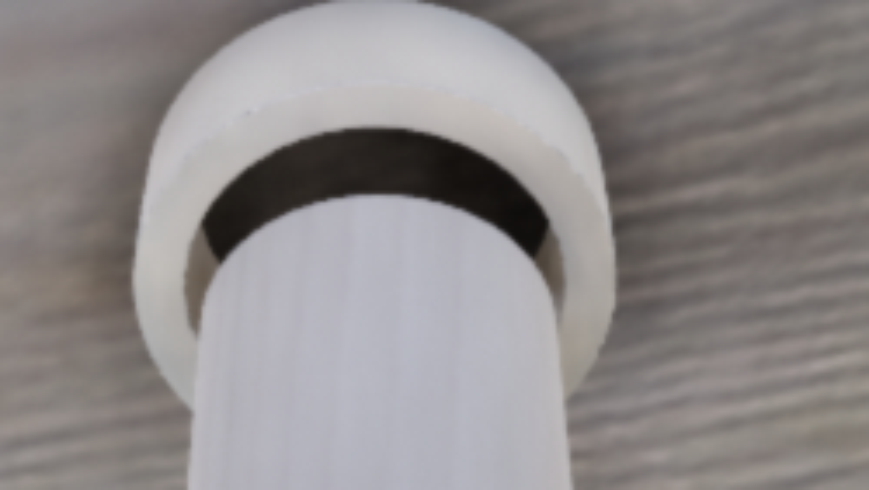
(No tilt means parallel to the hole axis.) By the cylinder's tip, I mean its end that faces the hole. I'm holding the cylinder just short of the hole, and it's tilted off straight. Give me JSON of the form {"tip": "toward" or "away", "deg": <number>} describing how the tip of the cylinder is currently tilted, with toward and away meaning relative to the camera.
{"tip": "toward", "deg": 7.3}
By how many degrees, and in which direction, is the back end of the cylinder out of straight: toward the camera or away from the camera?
7.3°, away from the camera
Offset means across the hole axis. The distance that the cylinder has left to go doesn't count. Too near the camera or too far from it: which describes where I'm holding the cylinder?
Too far from it.
